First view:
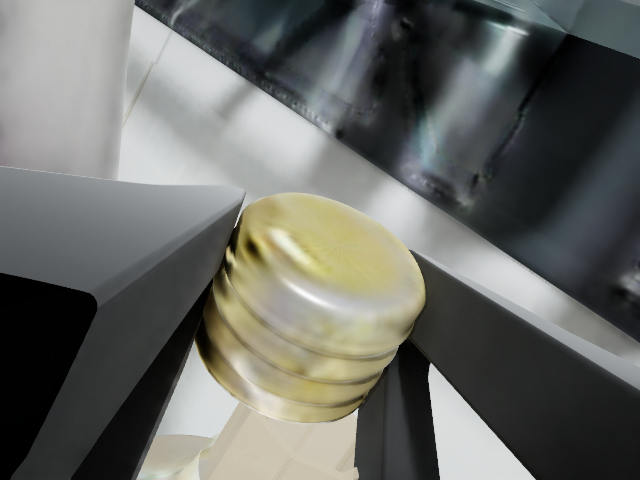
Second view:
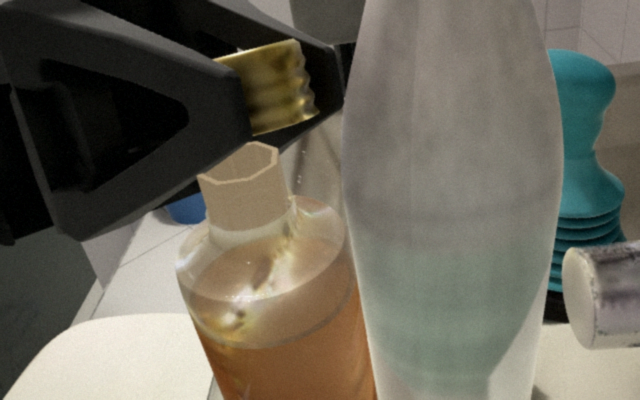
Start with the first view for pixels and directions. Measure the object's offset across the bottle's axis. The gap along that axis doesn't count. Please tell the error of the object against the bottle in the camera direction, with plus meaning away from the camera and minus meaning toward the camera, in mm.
+1 mm

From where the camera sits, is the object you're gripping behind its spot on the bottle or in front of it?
Behind

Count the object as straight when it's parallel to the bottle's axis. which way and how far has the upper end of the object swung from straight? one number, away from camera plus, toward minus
-17°

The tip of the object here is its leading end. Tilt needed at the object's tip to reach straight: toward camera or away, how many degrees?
Toward, 17°

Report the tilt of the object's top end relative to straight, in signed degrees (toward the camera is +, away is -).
+17°

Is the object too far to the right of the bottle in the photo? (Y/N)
N

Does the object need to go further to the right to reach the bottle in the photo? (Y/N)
Y

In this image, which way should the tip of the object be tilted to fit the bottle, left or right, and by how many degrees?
Left, 3 degrees
